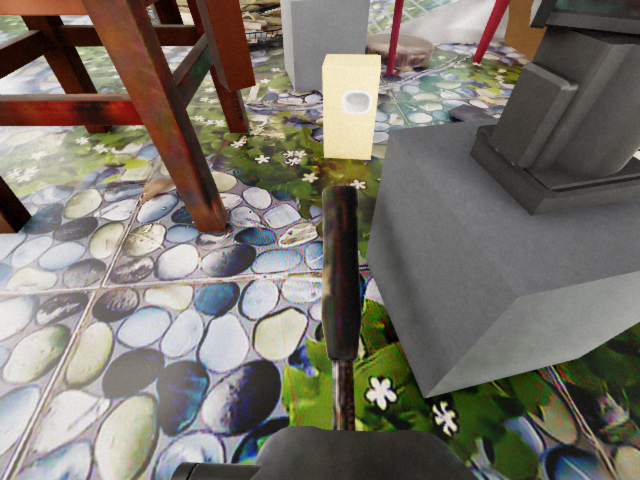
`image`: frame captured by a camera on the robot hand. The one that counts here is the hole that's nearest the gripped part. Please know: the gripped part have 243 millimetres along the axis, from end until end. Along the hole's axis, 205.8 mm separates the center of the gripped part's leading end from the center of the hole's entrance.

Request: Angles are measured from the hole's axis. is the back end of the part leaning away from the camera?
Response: yes
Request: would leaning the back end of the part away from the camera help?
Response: no
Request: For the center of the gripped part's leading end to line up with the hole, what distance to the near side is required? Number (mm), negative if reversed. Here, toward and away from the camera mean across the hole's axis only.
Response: -16
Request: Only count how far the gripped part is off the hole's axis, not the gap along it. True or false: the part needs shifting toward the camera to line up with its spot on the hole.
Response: False
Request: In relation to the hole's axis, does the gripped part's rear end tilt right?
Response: Yes
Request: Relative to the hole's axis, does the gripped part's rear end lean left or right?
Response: Right
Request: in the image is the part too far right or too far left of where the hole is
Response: too far left
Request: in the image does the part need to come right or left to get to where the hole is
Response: right
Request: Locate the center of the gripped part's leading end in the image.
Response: (340, 192)
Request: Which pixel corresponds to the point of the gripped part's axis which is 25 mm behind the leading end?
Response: (340, 218)
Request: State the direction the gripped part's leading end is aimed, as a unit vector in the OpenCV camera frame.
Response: [0.03, -0.87, 0.49]
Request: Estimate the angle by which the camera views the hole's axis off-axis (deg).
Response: 23°
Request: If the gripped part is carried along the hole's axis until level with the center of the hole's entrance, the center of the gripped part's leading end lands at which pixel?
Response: (354, 89)
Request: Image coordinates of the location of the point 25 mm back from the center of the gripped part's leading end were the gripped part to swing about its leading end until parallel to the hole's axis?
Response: (337, 213)
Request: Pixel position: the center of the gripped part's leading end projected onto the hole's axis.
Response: (344, 207)
